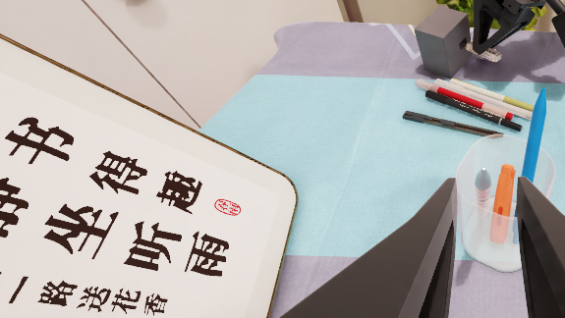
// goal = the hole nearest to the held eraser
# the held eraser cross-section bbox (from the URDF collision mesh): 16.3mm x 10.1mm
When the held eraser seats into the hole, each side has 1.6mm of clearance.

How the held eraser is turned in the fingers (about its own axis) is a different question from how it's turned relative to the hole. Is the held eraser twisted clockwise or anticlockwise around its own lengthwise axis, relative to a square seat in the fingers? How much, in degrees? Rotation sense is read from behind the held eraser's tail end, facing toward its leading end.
Unclear from this view: probably between 13.0 degrees clockwise and 29.0 degrees anticlockwise. I'd look again from closer, or from another side.
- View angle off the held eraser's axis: 63.6 degrees
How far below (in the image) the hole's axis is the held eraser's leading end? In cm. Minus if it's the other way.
-0.14
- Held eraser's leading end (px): (469, 44)
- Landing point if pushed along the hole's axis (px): (463, 43)
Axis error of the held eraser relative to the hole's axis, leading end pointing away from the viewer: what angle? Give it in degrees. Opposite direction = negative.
-1.0
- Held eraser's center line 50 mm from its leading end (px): (498, 57)
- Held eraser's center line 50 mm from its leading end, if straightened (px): (499, 54)
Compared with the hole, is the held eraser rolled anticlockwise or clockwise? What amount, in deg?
Unclear from this view: somewhere between 50.0 degrees clockwise and 9.0 degrees clockwise. I'd look again from closer, or from another side.
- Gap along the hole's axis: 0.99 cm
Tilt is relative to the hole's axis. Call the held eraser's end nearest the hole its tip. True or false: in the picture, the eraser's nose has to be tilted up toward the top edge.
False
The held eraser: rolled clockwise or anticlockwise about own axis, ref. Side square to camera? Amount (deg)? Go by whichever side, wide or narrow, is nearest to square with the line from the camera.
Hard to tell from this view: probably between 9.0 degrees clockwise and 32.0 degrees anticlockwise. I'd look again from closer, or from another side.
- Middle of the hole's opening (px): (463, 44)
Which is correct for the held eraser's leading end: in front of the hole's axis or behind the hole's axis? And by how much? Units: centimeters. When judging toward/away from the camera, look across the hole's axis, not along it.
Unclear from this view: probably between 0.80 cm in front and 0.50 cm behind. I'd look again from closer, or from another side.
